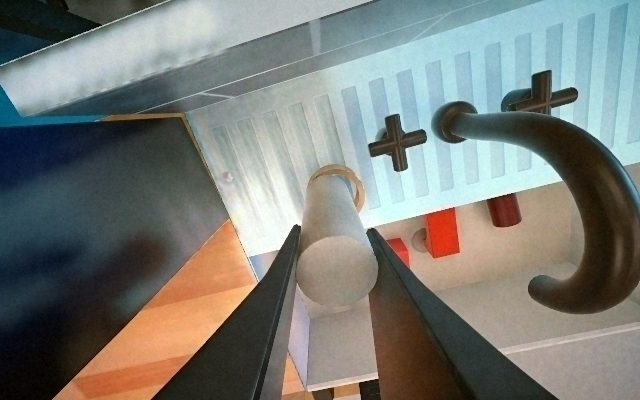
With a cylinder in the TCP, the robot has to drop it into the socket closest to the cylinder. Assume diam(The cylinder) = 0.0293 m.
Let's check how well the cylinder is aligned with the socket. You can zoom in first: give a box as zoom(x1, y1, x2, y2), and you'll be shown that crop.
zoom(240, 130, 420, 310)
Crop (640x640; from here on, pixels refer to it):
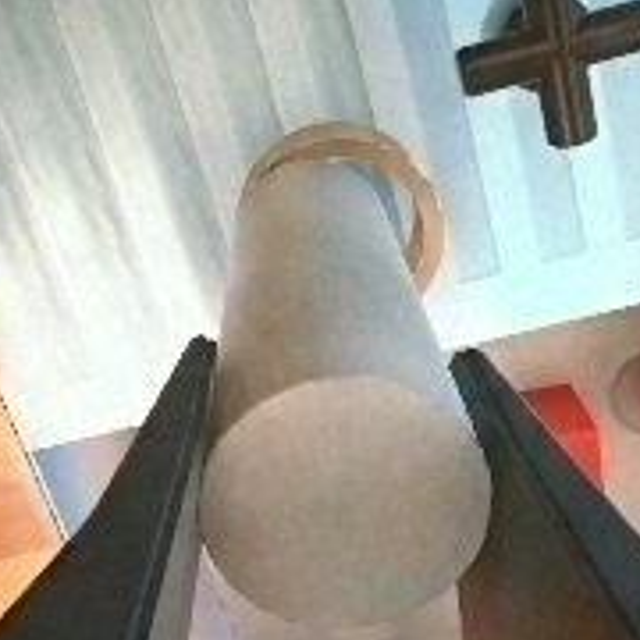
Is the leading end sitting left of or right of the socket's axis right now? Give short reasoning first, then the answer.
Leading end at [310, 233], socket at [339, 241]
Gap along the axis ≈ 0.3 mm
Pushed straight in, it lands at [310, 233]
Its miss has a component of 27.9 px left
Scale that way ≈ 5.23 px/mm
Offset = 27.9 / 5.23 = 5.3 mm
=> Left
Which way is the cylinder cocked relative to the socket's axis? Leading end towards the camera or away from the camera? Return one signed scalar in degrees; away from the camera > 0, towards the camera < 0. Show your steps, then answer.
If it were straight, the cylinder would be seen about 19° from end-on
It's seen about 18° from end-on
Its tail end leans 19 - 18 = 1° towards the camera, so its leading end points away from the camera
=> 1
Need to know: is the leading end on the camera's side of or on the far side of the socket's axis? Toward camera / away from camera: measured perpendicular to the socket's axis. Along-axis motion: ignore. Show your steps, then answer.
Leading end at [310, 233], socket at [339, 241]
Gap along the axis ≈ 0.3 mm
Pushed straight in, it lands at [310, 233]
Its miss has a component of 11.2 px towards the camera
Scale that way ≈ 4.94 px/mm
Offset = 11.2 / 4.94 = 2.3 mm
=> Camera's side
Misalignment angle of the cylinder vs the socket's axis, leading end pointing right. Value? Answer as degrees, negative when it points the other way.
-1
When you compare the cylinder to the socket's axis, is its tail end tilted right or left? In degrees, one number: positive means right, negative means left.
1
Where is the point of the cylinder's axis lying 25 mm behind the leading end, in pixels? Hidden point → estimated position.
[316, 280]
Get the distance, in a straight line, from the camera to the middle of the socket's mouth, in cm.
17.3 cm
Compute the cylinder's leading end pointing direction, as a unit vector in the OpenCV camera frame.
[-0.01, -0.32, 0.95]
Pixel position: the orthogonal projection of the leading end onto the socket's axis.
[339, 241]
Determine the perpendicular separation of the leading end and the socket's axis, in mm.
5.8
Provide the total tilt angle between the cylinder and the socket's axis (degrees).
1
